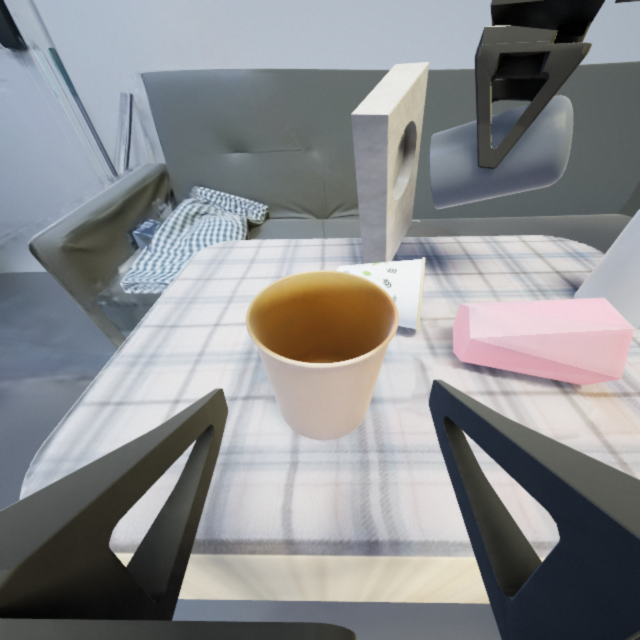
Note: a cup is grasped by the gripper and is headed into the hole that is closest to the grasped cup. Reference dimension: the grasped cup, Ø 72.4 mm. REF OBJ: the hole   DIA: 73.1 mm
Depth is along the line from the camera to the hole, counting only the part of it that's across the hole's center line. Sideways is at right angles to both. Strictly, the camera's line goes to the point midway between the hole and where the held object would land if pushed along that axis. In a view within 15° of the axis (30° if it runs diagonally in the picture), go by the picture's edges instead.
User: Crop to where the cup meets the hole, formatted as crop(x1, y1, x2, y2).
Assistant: crop(360, 40, 630, 310)
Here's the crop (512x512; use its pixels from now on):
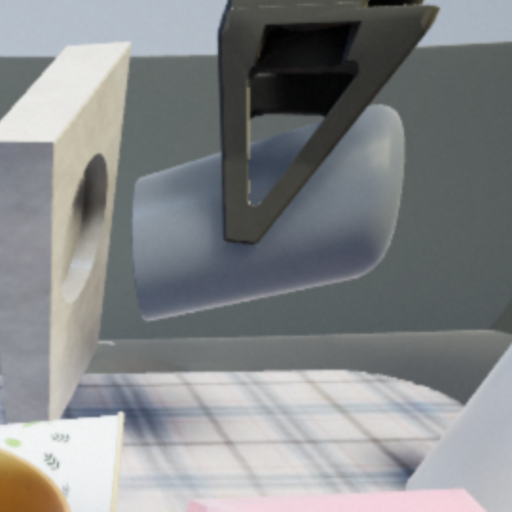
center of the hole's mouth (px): [84, 233]
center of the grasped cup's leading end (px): [144, 253]
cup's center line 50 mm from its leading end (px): [249, 225]
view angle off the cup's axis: 81°
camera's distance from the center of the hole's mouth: 34.7 cm
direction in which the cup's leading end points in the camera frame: [-0.84, -0.02, 0.54]
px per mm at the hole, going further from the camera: 0.5
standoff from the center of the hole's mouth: 33.1 mm
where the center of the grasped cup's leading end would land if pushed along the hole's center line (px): [86, 247]
